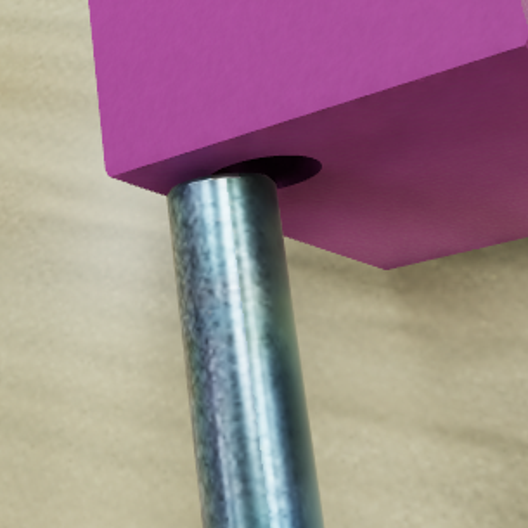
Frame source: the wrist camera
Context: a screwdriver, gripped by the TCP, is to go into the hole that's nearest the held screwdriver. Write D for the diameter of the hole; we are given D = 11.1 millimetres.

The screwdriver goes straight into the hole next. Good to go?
No. Swing the screwdriver's back end 4° towards the camera, pivoting on its leading end. Move the screwdriver 0.0042 m right and 0.0017 m away from the camera. Then guide it straight in.
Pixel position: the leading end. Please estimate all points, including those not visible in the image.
(220, 185)
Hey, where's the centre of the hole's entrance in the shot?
(264, 175)
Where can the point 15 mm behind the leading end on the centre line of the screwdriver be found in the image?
(240, 348)
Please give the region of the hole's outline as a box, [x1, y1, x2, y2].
[206, 155, 321, 193]
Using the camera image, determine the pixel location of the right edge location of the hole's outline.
(322, 166)
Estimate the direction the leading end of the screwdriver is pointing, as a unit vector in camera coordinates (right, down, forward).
[-0.11, -0.94, 0.31]
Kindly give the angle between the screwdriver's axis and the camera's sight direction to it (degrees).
77
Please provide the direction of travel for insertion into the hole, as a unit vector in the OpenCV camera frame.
[-0.12, -0.92, 0.38]
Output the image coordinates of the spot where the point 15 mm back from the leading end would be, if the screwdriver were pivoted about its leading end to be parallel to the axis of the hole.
(243, 347)
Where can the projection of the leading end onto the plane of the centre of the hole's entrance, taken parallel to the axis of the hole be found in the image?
(219, 176)
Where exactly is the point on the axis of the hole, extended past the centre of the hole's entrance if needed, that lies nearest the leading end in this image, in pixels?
(265, 183)
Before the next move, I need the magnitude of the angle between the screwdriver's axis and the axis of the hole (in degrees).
4
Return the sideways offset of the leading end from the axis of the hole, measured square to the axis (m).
0.0046
